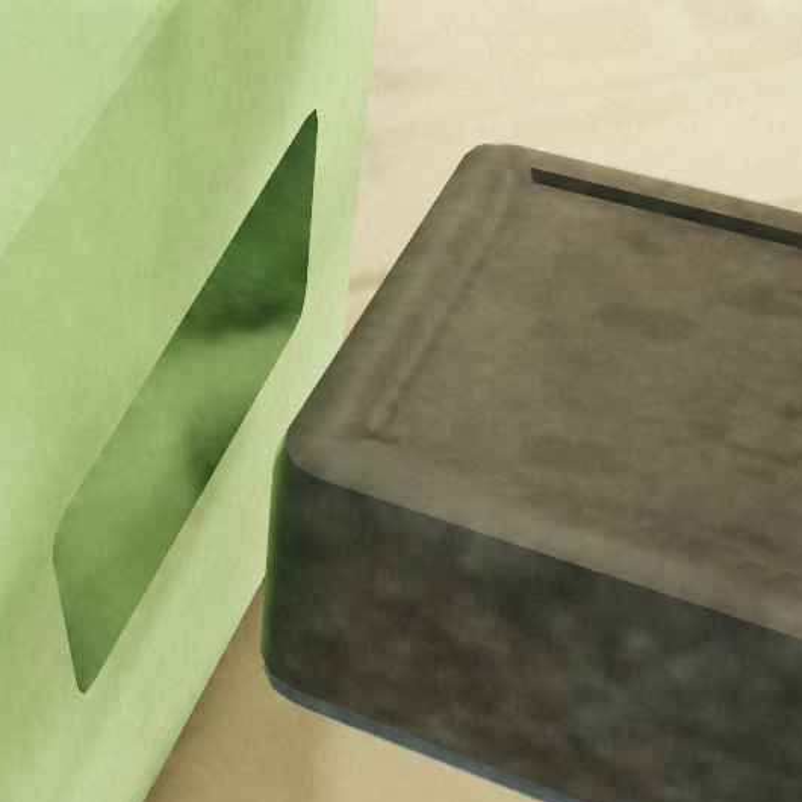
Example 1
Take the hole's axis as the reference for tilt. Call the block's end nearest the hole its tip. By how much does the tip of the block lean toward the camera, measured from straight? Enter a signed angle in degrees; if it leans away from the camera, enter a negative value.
-2°
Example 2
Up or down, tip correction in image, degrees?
Up 3°
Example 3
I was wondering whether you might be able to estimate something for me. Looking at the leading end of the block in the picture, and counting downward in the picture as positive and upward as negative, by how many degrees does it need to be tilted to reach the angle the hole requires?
-3°
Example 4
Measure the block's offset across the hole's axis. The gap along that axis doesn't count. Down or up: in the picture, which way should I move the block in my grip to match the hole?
down
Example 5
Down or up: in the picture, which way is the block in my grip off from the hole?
up
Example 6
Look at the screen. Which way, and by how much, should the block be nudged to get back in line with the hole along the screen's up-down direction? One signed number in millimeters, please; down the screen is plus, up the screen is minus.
+5.7 mm
